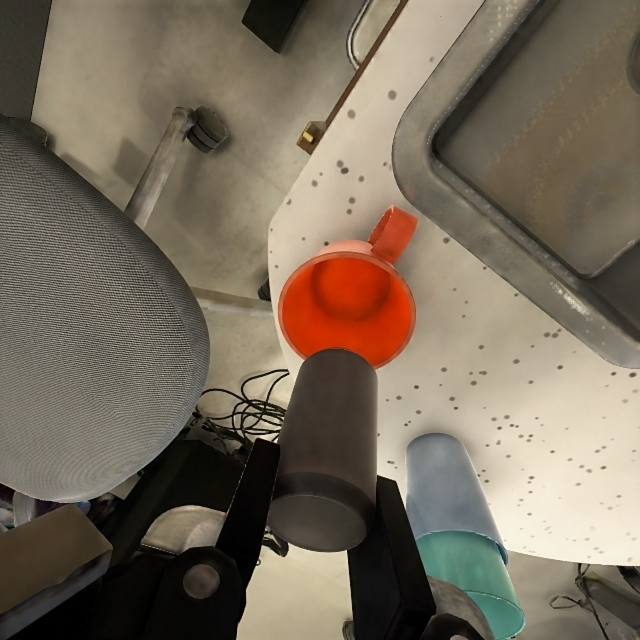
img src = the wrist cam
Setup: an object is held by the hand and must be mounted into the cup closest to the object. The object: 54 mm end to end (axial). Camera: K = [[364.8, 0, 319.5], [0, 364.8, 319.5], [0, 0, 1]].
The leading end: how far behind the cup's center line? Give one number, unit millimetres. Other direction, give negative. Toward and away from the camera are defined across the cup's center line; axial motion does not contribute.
5.7
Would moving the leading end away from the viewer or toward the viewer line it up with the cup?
Toward
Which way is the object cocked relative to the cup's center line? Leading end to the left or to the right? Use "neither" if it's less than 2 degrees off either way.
neither
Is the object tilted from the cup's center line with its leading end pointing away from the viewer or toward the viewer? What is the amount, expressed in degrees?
Toward, 3 degrees
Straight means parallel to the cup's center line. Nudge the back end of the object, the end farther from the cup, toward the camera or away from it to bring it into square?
Toward the camera
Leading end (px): [338, 374]
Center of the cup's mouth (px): [345, 319]
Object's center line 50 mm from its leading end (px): [317, 508]
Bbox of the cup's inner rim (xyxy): [282, 258, 410, 370]
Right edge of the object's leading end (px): [373, 380]
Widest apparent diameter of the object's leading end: 70 px
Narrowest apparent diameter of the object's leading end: 54 px
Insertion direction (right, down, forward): [0.13, -0.48, 0.87]
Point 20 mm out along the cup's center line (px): [341, 344]
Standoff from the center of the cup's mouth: 31.0 mm
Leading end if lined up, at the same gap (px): [339, 361]
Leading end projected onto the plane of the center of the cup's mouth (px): [344, 330]
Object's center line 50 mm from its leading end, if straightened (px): [321, 503]
